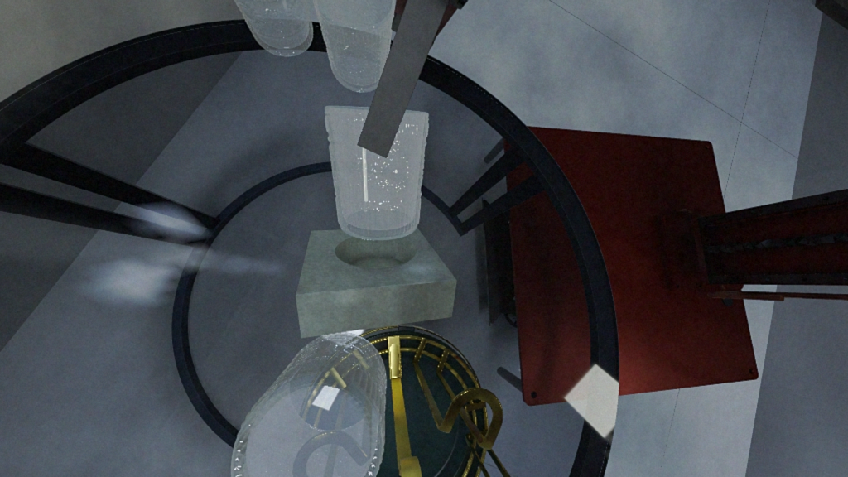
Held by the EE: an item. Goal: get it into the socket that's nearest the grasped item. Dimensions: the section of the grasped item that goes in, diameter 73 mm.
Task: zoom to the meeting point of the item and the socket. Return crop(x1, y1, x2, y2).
crop(310, 160, 470, 320)
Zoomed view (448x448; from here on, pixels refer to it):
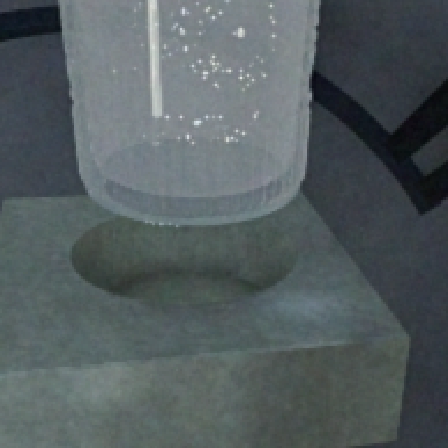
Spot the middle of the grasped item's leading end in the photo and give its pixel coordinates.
(194, 185)
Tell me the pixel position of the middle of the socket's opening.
(187, 249)
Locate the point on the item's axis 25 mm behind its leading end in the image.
(194, 111)
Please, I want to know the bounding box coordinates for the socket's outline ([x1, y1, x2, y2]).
[70, 208, 297, 303]
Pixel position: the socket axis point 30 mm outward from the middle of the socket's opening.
(187, 163)
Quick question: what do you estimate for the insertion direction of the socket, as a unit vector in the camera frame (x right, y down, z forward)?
[-0.07, 0.92, 0.38]
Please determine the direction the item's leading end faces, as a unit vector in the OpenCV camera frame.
[-0.06, 0.92, 0.39]
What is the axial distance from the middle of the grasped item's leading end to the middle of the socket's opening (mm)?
20.9
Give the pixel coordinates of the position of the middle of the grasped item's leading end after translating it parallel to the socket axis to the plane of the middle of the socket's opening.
(194, 244)
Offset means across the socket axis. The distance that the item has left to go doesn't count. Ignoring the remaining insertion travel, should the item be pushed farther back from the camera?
No.
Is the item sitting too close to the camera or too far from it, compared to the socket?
Too far
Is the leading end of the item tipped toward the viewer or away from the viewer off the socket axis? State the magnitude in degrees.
1° away
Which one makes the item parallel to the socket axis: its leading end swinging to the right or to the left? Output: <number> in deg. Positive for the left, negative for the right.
1
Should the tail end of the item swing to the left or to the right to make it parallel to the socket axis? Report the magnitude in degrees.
1° right
